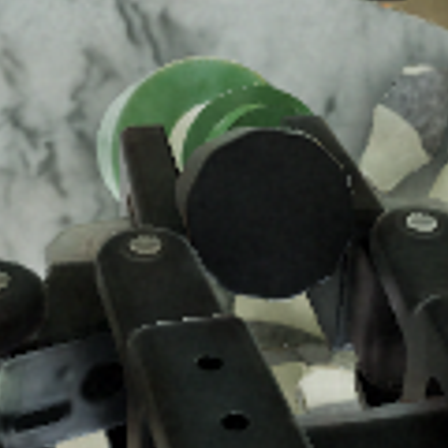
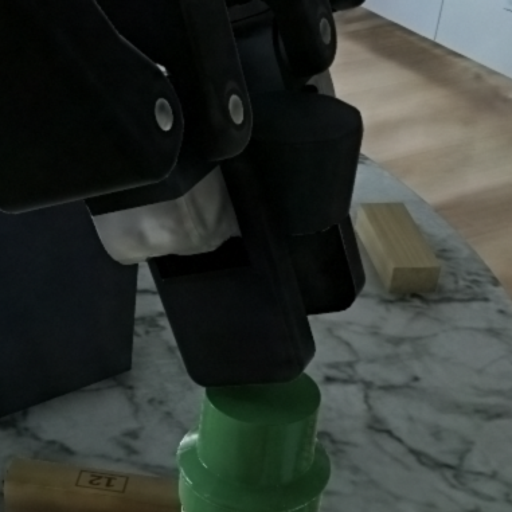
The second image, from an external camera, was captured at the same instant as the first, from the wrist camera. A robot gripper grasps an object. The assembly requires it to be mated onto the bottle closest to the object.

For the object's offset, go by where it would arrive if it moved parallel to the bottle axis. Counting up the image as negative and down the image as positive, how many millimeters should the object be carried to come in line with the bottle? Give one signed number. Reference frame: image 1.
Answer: -5.2 mm

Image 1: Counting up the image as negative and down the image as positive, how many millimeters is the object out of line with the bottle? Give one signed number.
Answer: +5.2 mm

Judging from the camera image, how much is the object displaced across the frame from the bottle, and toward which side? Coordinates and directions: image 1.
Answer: 9.3 mm toward the left

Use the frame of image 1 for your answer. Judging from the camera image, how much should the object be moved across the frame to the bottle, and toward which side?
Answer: 9.3 mm toward the right

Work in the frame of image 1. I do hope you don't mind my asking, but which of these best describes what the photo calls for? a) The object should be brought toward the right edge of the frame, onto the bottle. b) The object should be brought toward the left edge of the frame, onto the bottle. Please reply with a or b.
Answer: a
